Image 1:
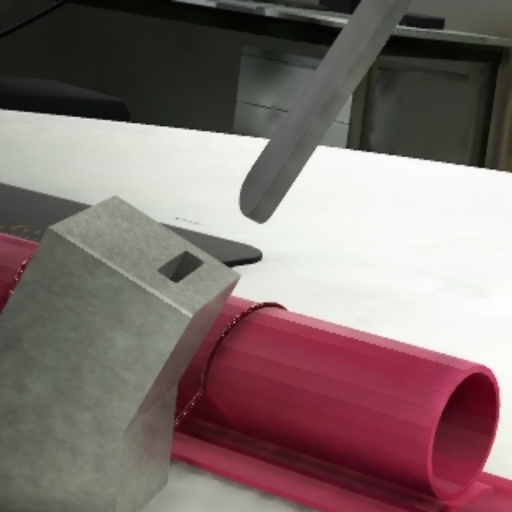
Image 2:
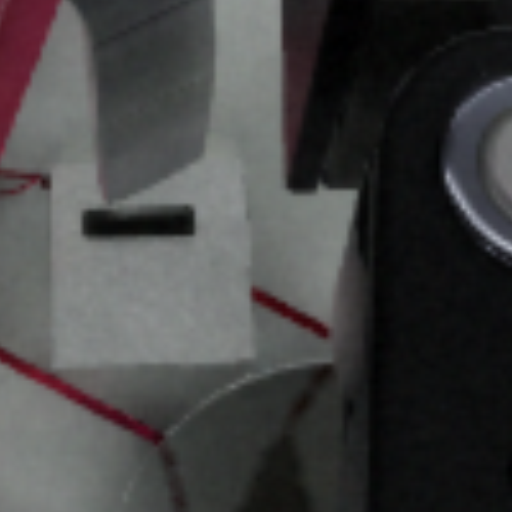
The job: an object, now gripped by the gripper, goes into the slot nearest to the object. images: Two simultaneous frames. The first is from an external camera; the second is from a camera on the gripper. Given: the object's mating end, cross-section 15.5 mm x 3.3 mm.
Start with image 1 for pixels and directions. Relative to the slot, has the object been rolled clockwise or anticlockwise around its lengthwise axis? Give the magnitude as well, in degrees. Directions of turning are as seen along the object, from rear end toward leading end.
Anticlockwise, 24°

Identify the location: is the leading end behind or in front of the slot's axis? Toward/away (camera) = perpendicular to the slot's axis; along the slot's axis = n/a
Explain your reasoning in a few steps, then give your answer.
Leading end at (247, 212), slot at (181, 266)
Gap along the axis ≈ 15.5 mm
Pushed straight in, it lands at (204, 286)
Its miss has a component of 5.9 px toward the viewer
Scale that way ≈ 2.03 px/mm
Offset = 5.9 / 2.03 = 2.9 mm
Answer: In front

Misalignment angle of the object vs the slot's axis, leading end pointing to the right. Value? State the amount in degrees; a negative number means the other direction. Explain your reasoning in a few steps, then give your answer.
Leading end at (247, 212)
30 mm back along its center line: (343, 65)
If it were straight, that would be at (337, 61)
The difference has a component of 7.4 px to the right
At about 6.18 px/mm, that's 7.4 / 6.18 = 1.2 mm
Its rear end leans asin(1.2 / 30) = 2° that way, so its leading end points to the left
Answer: -2

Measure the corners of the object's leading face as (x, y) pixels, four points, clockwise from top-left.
(236, 193), (252, 201), (260, 231), (243, 222)

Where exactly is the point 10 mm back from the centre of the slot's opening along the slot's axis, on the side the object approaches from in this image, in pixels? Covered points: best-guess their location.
(208, 219)

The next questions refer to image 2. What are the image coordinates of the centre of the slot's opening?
(138, 221)

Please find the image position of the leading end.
(152, 172)

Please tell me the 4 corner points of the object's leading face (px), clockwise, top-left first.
(106, 182), (186, 140), (197, 162), (116, 204)

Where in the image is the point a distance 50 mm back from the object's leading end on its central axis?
(147, 117)

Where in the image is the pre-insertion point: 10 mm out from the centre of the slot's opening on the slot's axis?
(138, 217)

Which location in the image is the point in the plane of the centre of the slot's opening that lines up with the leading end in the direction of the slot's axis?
(151, 182)

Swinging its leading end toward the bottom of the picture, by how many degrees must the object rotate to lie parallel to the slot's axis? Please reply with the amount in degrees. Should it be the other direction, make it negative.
-2

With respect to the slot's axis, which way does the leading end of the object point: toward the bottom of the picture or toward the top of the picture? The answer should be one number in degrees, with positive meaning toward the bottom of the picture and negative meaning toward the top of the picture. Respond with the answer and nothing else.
+2

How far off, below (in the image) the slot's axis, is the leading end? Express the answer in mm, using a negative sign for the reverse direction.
-5.5
